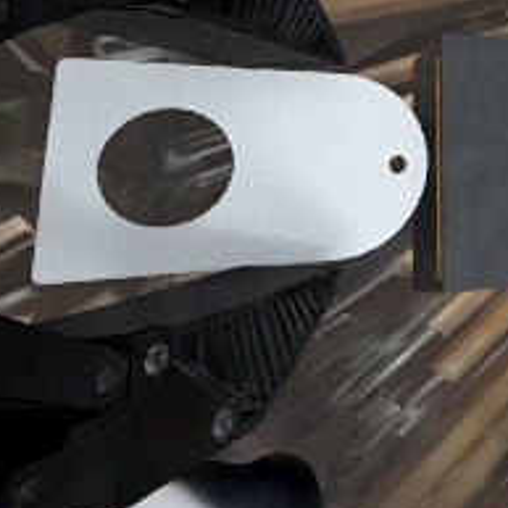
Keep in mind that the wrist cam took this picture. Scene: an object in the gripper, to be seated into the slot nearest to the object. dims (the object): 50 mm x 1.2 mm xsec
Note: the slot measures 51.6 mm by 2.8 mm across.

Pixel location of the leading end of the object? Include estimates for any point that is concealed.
(426, 164)
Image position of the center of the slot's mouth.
(438, 163)
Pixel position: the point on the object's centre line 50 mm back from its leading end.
(236, 166)
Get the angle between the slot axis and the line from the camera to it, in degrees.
73°
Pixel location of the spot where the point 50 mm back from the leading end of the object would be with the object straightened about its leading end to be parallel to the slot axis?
(234, 164)
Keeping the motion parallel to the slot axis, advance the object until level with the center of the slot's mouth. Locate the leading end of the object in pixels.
(434, 164)
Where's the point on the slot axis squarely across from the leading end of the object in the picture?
(430, 163)
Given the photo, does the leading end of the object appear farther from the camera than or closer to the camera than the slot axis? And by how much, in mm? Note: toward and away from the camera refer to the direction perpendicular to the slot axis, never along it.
Can't tell exactly from this view: somewhere between 1 mm closer and 9 mm farther. I'd look again from closer, or from another side.
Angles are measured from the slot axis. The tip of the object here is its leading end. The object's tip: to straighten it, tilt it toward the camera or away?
Toward, by 4°.
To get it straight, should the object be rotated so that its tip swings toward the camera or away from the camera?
Toward the camera
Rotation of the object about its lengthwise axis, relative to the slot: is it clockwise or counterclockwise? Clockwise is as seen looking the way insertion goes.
Clockwise
